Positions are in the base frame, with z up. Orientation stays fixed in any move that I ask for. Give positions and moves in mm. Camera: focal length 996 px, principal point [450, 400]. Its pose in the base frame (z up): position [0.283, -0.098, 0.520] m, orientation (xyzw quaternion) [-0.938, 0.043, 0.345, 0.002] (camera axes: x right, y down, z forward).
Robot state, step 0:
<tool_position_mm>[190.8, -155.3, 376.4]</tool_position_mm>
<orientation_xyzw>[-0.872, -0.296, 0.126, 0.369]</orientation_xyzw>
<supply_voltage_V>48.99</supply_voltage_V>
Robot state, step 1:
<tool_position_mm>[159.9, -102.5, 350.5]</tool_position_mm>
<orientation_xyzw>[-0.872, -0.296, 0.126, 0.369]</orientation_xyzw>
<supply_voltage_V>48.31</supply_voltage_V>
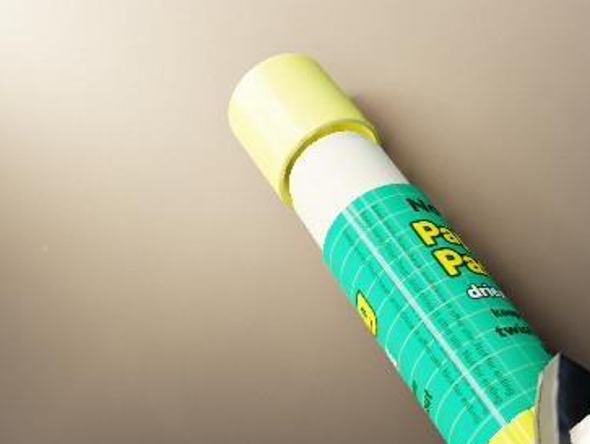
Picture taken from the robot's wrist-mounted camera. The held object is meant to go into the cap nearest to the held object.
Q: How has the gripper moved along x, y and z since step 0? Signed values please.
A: [-30.9, 52.8, -25.9]
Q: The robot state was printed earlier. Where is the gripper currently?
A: [159.9, -102.5, 350.5]
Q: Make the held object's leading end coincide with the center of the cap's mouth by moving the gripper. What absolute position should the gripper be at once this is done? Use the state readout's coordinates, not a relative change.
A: [157.8, -101.0, 348.7]
